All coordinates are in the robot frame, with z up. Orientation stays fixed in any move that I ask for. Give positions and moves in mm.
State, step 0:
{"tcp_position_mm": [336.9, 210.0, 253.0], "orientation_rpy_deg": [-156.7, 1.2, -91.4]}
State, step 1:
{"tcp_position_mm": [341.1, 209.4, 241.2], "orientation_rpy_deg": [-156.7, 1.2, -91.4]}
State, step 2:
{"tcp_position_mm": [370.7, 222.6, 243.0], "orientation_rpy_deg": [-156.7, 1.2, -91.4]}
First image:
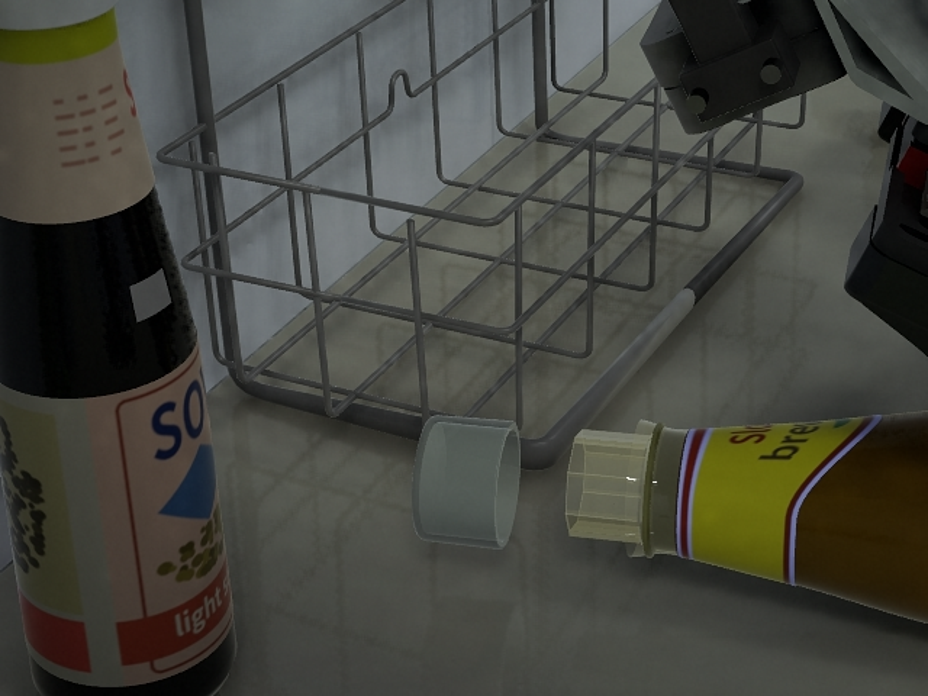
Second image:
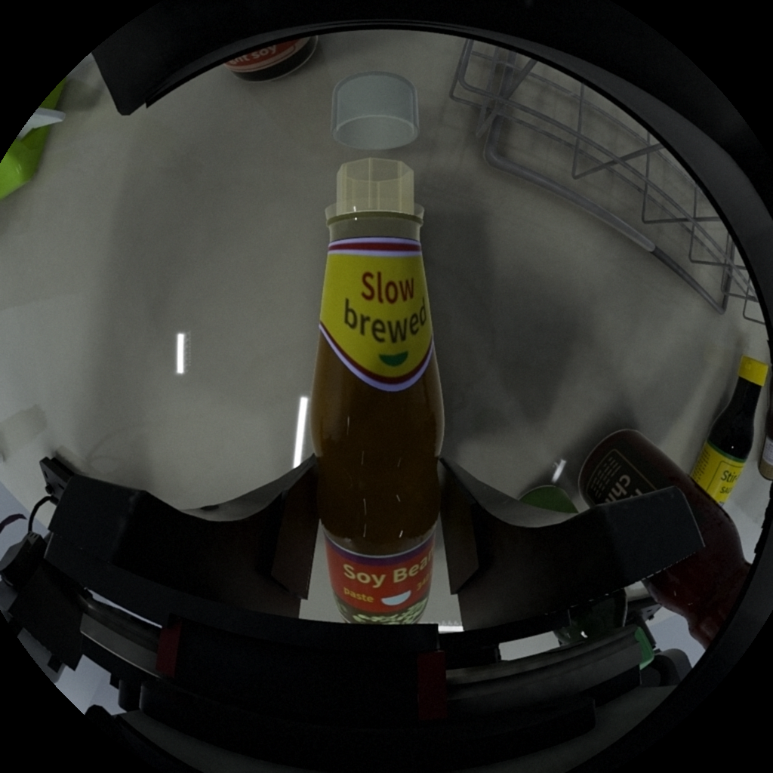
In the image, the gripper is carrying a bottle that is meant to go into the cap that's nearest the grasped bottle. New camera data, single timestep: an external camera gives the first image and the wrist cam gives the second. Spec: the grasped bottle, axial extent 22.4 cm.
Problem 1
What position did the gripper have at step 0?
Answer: [336.9, 210.0, 253.0]

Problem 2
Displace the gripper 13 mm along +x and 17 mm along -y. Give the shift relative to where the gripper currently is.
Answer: [13.0, -17.0, 0.0]

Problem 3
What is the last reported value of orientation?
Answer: [-156.7, 1.2, -91.4]
